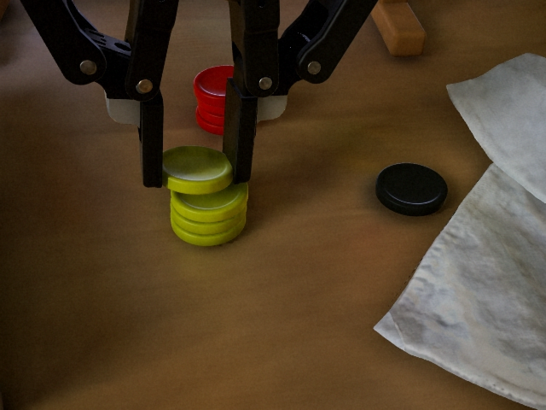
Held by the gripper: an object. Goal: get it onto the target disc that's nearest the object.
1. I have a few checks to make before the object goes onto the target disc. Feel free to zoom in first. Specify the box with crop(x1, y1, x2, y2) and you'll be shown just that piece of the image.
crop(100, 100, 270, 270)
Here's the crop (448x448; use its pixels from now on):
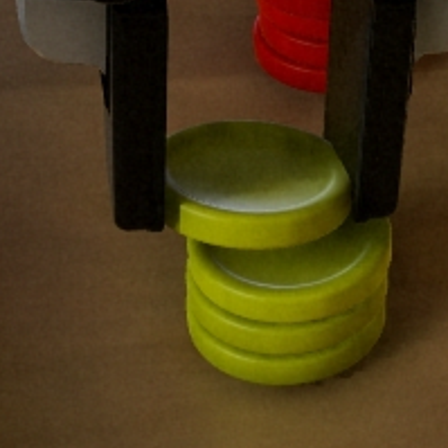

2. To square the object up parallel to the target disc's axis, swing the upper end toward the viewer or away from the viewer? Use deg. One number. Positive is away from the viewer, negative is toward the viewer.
-9

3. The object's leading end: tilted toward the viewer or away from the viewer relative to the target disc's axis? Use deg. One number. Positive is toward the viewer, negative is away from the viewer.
9

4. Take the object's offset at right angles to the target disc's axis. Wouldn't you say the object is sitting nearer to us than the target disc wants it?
No

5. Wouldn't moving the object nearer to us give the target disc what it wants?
Yes

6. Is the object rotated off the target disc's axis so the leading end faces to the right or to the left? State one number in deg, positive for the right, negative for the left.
-7

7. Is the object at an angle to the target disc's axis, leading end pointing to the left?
yes

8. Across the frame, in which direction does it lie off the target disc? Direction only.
left

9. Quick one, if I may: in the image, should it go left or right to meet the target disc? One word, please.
right
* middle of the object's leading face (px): [249, 198]
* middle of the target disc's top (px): [289, 229]
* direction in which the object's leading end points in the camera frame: [-0.11, 0.84, 0.53]
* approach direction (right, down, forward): [-0.01, 0.74, 0.67]
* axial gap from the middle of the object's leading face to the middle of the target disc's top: 5.9 mm
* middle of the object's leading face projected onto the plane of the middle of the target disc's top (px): [251, 227]
